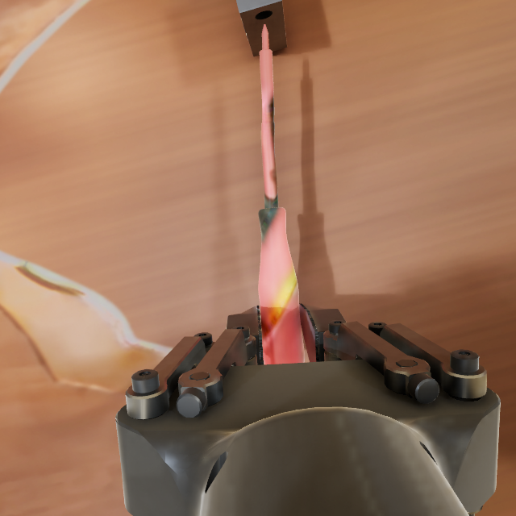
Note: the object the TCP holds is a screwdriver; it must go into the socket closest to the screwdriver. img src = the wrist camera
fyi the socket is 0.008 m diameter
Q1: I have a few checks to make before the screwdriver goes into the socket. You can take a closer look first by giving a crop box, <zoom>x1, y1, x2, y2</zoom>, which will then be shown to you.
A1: <zoom>200, 0, 300, 100</zoom>
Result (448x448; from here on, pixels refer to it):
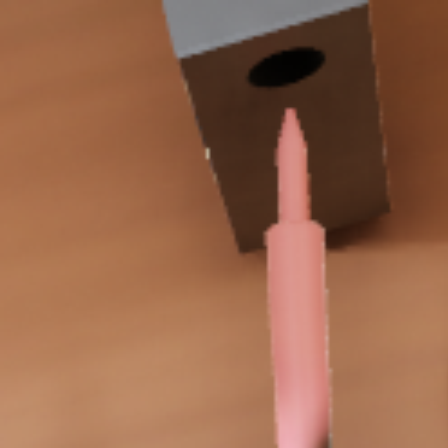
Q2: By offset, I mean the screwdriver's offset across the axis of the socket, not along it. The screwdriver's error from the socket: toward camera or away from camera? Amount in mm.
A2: Away from camera, 3.5 mm.
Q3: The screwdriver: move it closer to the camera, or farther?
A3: Closer
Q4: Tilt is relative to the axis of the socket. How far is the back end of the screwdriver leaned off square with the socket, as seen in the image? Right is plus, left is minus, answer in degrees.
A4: -10°
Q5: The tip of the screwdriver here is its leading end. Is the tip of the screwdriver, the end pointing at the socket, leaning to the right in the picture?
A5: Yes
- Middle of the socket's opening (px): [286, 68]
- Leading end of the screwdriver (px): [290, 109]
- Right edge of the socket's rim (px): [325, 56]
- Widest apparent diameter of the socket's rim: 82 px
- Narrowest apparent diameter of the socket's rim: 34 px
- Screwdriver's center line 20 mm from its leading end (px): [302, 312]
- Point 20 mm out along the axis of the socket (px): [333, 268]
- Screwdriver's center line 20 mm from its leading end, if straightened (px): [336, 306]
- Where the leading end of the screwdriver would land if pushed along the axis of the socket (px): [284, 84]
